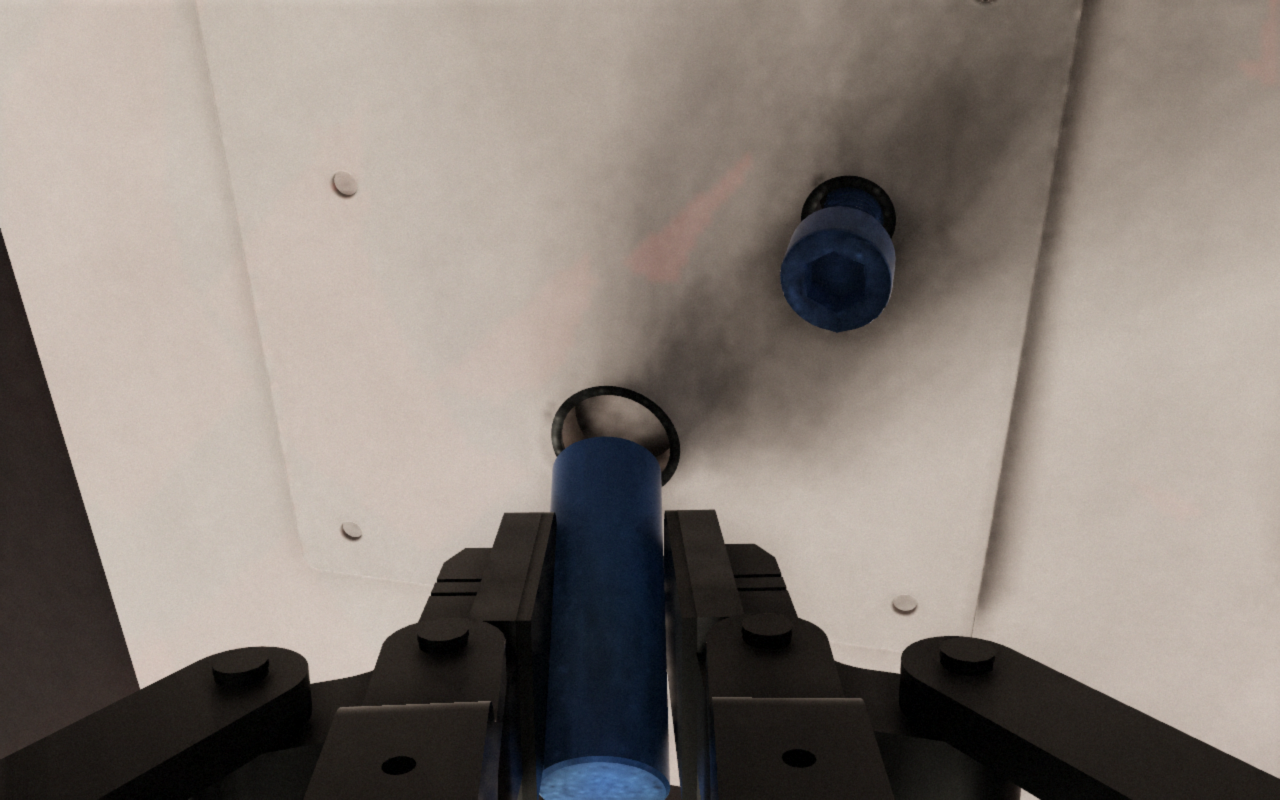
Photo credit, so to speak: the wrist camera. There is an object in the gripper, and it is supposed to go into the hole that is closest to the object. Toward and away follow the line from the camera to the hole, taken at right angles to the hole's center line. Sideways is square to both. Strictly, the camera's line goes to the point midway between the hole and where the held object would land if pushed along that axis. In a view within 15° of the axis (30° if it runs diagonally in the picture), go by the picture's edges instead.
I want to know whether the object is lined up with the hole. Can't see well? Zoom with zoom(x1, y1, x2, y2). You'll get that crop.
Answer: zoom(150, 200, 750, 800)
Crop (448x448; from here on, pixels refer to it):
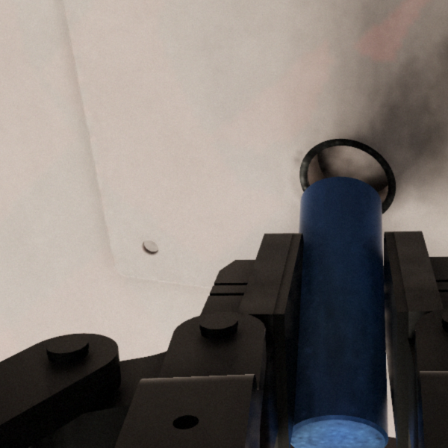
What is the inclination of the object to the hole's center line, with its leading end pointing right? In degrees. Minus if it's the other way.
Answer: -17
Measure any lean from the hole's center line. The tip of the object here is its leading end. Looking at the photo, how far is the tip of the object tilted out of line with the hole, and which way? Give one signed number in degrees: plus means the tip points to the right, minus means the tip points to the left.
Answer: -17°
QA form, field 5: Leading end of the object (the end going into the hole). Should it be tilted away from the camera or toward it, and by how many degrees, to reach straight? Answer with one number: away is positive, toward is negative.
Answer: 11°
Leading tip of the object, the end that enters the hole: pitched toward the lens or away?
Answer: Toward the lens
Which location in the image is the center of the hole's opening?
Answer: (347, 181)
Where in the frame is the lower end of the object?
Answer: (341, 201)
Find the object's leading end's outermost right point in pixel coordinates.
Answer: (380, 209)
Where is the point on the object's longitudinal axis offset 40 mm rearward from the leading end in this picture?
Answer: (338, 387)
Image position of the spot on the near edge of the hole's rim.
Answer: (361, 149)
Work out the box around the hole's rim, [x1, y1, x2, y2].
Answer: [306, 145, 388, 216]
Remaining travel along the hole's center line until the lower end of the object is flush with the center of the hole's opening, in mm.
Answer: 4.7 mm
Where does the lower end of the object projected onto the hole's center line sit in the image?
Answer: (341, 194)
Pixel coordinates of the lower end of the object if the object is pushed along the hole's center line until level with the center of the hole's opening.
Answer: (346, 188)
